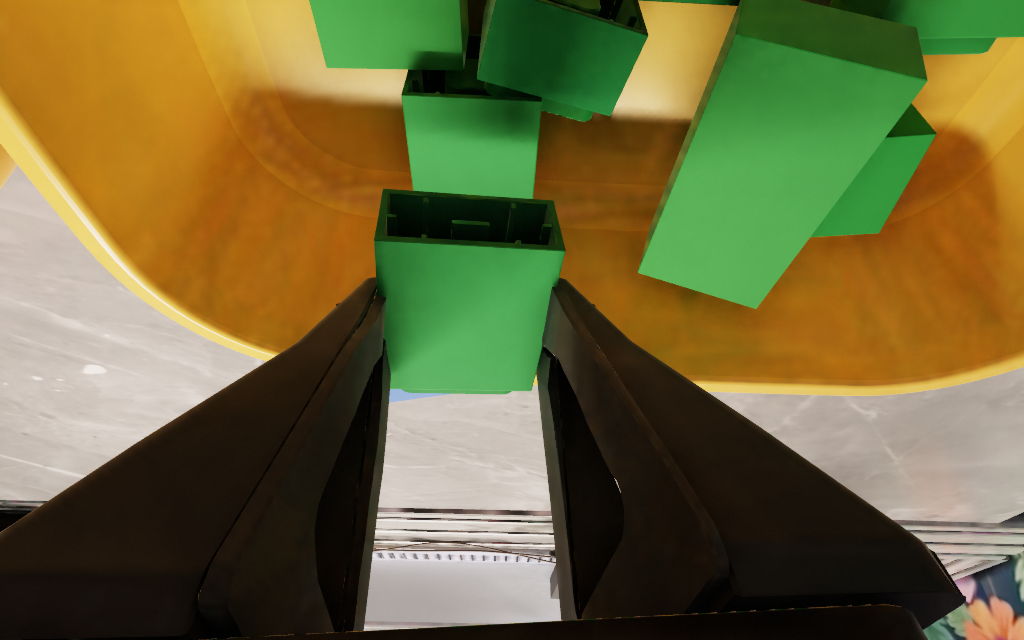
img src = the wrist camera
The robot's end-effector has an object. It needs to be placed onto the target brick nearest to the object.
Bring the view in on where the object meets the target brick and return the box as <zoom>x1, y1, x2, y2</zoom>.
<zoom>260, 0, 660, 400</zoom>
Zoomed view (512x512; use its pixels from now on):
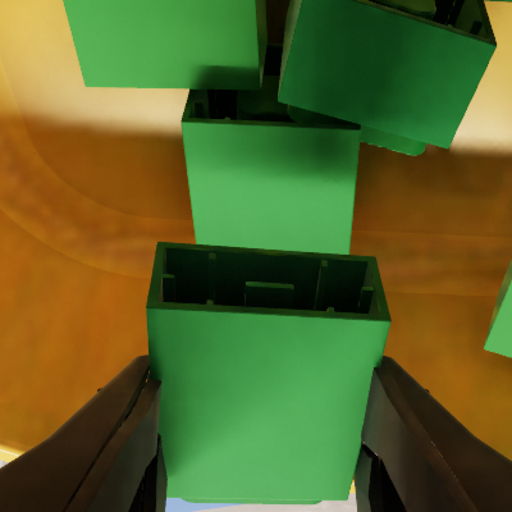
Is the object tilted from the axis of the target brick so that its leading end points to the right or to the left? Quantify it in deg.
Left, 4°
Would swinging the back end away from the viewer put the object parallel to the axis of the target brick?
Yes
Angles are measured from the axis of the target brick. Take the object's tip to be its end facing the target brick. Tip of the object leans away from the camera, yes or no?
Yes
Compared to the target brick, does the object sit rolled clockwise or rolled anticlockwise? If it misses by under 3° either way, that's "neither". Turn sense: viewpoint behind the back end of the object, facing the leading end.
Clockwise
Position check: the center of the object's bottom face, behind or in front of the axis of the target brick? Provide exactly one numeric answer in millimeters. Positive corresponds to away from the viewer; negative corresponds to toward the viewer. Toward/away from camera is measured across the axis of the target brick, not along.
-0.7
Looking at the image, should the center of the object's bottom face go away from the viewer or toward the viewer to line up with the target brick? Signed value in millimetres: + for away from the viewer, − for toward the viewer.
0.7
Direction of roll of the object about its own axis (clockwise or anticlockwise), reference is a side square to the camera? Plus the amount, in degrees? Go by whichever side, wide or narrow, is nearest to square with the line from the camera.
Clockwise, 5°
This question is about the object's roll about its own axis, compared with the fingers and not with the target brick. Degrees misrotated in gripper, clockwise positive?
+2°
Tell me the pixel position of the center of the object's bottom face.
(260, 350)
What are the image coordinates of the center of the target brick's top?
(272, 216)
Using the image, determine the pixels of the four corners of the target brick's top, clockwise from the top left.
(178, 119), (362, 128), (347, 293), (200, 287)
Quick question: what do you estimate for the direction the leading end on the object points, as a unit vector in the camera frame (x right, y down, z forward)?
[-0.08, -0.70, 0.71]
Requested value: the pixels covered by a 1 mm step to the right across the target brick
5.1
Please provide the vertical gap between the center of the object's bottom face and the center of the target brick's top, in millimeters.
36.9 mm
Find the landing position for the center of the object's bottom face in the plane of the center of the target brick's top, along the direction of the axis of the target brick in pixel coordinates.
(273, 213)
